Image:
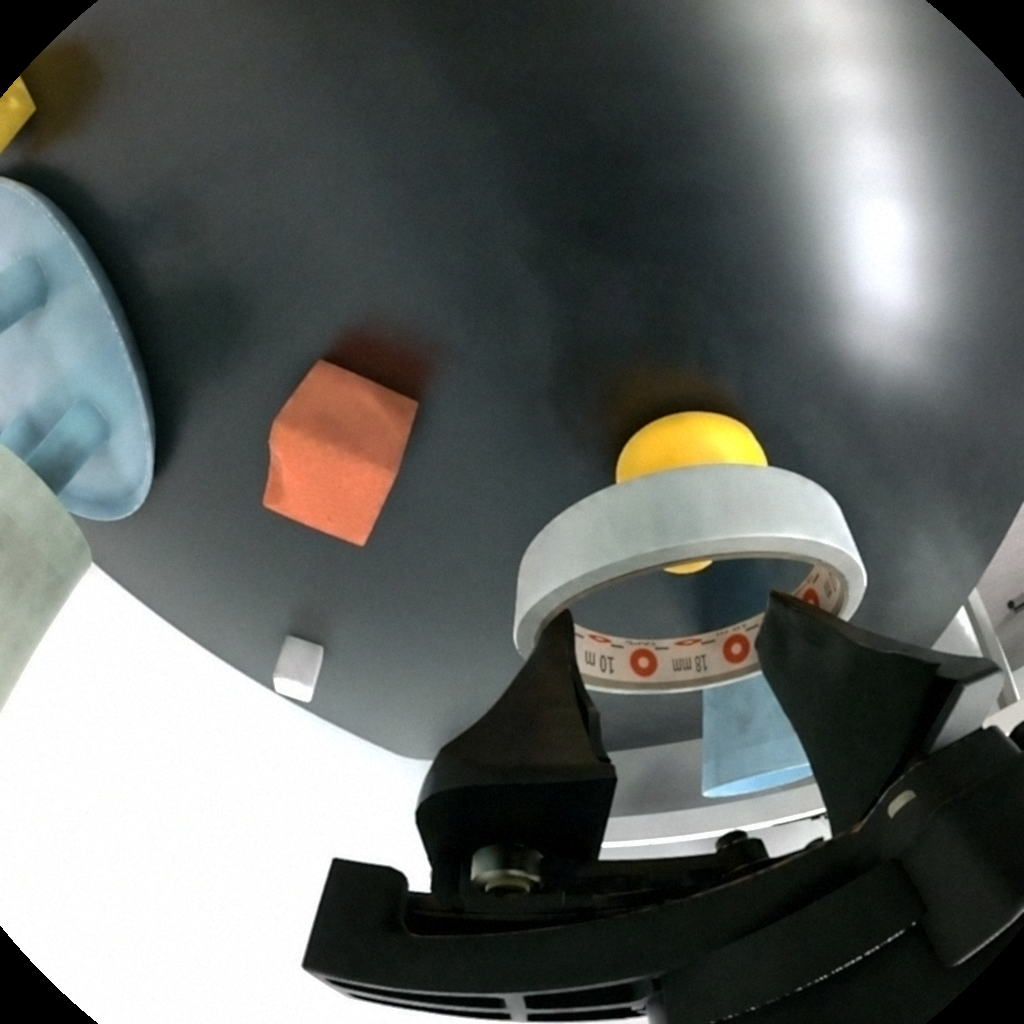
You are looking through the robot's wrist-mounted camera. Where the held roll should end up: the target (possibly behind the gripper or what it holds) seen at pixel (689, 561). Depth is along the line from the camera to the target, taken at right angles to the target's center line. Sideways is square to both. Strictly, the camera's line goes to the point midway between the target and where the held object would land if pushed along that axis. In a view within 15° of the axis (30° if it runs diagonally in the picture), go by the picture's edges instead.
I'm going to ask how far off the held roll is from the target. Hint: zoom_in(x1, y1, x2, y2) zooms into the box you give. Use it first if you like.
zoom_in(554, 290, 1024, 760)
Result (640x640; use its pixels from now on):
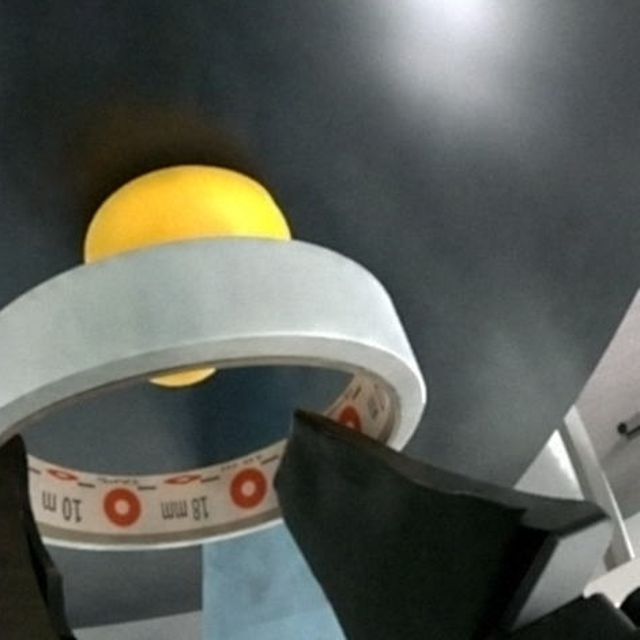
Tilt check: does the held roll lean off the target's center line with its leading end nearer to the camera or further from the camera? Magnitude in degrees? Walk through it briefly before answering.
If it were straight, the held roll would be seen about 57° from end-on
It's seen about 60° from end-on
Its tail end leans 60 - 57 = 3° further from the camera, so its leading end points nearer to the camera
=> Nearer, 3°
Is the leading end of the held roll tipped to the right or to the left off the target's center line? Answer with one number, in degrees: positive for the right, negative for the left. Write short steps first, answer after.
Leading end at (179, 395)
10 mm back along its center line: (186, 441)
If it were straight, that would be at (188, 439)
The difference has a component of 2.4 px to the left
At about 5.27 px/mm, that's 2.4 / 5.27 = 0.5 mm
Its tail end leans asin(0.5 / 10) = 3° that way, so its leading end points to the right
=> 3
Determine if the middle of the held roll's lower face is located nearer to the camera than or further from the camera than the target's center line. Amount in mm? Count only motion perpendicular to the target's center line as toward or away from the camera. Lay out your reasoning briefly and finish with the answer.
Leading end at (179, 395), target at (184, 369)
Gap along the axis ≈ 4.3 mm
Pushed straight on, it lands at (175, 378)
Its miss has a component of 6.8 px further from the camera
Scale that way ≈ 2.87 px/mm
Offset = 6.8 / 2.87 = 2.4 mm
=> Further, 2.4 mm
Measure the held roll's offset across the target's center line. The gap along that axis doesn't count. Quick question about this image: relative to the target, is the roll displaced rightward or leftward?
It's displaced leftward.
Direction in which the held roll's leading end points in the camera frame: [0.07, -0.77, 0.63]
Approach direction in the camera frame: [0.05, -0.72, 0.69]
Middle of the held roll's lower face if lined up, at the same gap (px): (188, 386)
